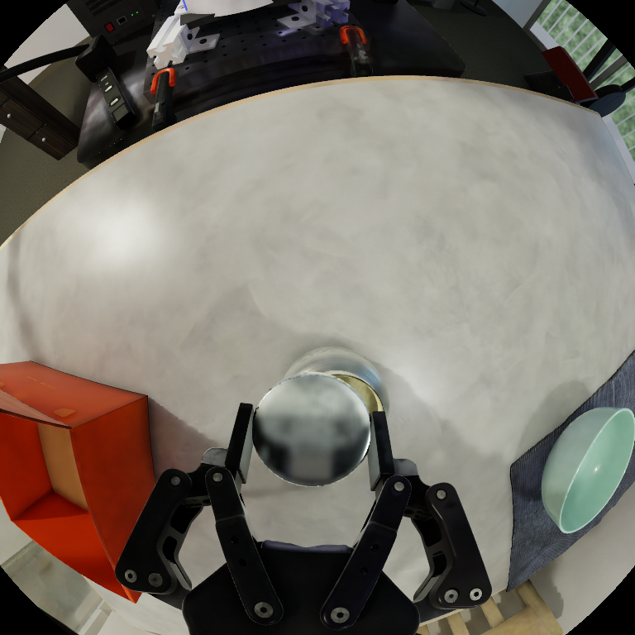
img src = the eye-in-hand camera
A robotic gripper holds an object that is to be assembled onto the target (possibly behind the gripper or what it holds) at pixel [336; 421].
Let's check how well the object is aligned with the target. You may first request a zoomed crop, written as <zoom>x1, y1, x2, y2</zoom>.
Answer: <zoom>220, 270, 460, 510</zoom>
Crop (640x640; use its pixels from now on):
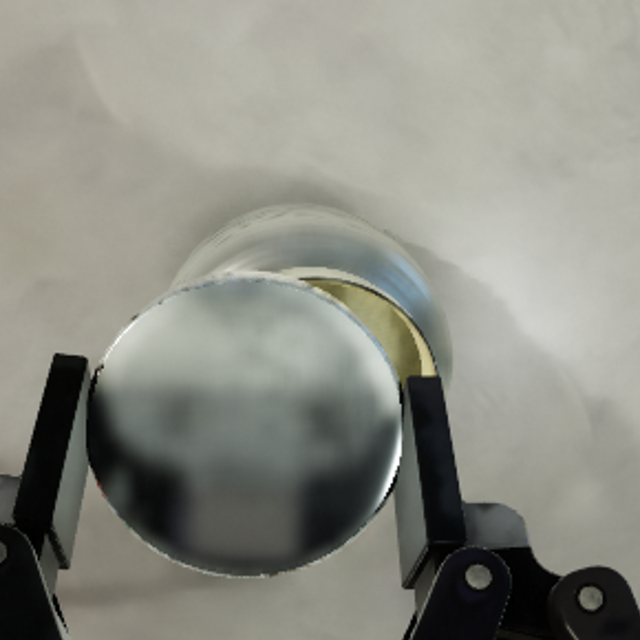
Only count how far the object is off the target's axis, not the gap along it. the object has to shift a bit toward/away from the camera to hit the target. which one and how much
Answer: away, 2 mm
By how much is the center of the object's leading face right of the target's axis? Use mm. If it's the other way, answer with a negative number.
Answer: -14
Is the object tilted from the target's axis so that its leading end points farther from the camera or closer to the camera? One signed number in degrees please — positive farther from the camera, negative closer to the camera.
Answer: 7
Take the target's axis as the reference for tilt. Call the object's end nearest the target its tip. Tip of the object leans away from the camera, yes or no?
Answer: Yes
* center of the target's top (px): (311, 403)
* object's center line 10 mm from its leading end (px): (245, 433)
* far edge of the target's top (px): (322, 516)
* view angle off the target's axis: 21 degrees
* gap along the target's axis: 11 mm
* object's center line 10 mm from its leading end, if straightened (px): (245, 438)
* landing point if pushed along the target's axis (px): (246, 401)
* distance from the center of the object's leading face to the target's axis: 15 mm
